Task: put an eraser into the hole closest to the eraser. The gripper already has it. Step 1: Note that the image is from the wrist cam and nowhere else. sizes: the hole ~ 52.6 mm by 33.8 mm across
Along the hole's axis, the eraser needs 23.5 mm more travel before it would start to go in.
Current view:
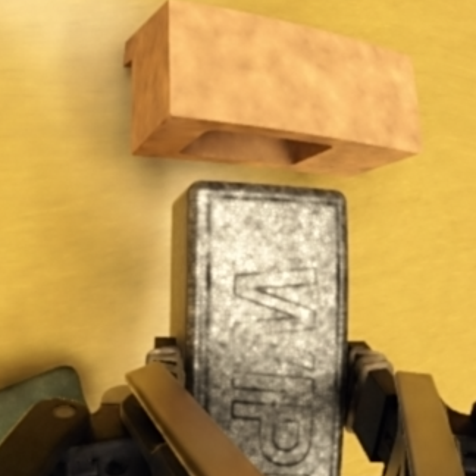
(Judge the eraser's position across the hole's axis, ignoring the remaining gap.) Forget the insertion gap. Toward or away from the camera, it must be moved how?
Away from the camera

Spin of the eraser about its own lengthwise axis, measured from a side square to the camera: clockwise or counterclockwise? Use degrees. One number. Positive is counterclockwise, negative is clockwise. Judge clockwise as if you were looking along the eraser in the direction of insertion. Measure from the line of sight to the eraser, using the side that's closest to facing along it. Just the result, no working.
-19

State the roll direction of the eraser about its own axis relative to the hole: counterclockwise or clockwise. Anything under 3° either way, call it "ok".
Counterclockwise

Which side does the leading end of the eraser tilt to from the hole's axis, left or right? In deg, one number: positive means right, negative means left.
+1
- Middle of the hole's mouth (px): (255, 149)
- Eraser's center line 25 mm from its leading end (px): (257, 271)
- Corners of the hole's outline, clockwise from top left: (175, 154), (208, 128), (337, 146), (291, 166)
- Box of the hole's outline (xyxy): [175, 128, 337, 166]
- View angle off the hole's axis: 74°
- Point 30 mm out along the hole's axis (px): (257, 226)
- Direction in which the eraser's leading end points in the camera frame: [0.01, -1.00, 0.04]
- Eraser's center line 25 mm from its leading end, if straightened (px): (258, 271)
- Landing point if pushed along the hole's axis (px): (254, 121)
